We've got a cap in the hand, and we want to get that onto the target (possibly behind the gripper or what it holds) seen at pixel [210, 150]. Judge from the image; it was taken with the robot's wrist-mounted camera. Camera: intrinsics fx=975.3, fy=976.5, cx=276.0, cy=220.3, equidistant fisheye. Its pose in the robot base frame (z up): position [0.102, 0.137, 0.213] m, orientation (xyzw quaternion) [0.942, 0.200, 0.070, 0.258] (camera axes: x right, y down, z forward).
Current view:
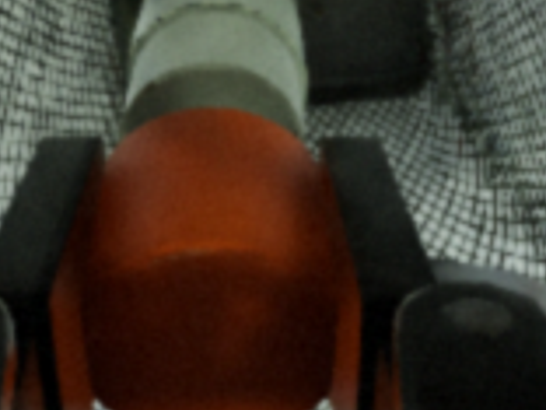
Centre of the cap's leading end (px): [211, 208]
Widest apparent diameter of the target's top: 189 px
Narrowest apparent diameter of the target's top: 166 px
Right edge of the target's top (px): [305, 156]
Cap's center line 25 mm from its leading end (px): [208, 357]
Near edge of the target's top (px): [216, 62]
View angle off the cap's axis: 35°
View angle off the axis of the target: 27°
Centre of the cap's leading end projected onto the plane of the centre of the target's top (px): [214, 162]
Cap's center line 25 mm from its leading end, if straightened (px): [204, 341]
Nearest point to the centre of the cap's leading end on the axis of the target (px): [207, 196]
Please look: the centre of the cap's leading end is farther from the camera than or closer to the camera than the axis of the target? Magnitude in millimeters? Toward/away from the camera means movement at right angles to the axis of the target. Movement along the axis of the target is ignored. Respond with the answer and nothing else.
Farther, 1.6 mm
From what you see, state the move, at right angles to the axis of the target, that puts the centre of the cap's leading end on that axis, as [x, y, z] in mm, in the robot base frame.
[-1.1, 1.3, 0.0]
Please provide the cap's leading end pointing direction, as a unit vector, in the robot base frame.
[-0.05, 0.07, -1.00]
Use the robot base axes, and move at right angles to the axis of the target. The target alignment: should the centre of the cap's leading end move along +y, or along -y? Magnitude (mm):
+y, 1.3 mm
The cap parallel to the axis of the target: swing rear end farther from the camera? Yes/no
No
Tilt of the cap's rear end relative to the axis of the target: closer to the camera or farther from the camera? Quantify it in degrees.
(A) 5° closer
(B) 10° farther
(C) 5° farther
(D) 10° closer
C
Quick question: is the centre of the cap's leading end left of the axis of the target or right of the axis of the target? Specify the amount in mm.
Right, 0.6 mm
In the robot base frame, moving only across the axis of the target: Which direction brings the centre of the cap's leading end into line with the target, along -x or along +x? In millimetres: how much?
-x, 1.1 mm
